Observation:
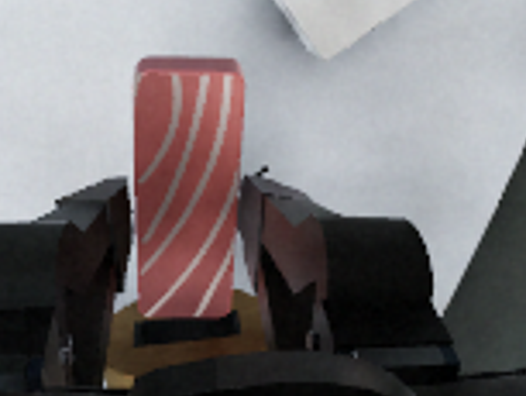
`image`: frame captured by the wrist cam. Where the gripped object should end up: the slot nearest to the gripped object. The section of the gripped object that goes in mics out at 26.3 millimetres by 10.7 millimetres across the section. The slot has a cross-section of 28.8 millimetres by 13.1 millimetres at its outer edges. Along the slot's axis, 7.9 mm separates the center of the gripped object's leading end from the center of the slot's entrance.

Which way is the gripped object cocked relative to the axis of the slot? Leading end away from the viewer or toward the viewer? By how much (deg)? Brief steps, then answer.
If it were straight, the gripped object would be seen about 60° from end-on
It's seen about 48° from end-on
Its rear end leans 60 - 48 = 12° toward the viewer, so its leading end points away from the viewer
Answer: Away, 12 degrees
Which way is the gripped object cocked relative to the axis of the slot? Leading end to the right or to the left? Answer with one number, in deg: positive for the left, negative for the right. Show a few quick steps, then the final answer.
Leading end at [184, 306]
50 mm back along its center line: [186, 156]
If it were straight, that would be at [160, 143]
The difference has a component of 23.1 px to the right
At about 3.85 px/mm, that's 23.1 / 3.85 = 6.0 mm
Its rear end leans asin(6.0 / 50) = 7° that way, so its leading end points to the left
Answer: 7
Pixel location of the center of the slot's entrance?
[186, 328]
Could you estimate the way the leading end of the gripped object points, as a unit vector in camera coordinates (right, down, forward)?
[-0.06, 0.87, 0.49]
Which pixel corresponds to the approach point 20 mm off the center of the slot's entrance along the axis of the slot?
[177, 269]
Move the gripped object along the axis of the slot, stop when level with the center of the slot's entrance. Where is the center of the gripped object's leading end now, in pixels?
[188, 329]
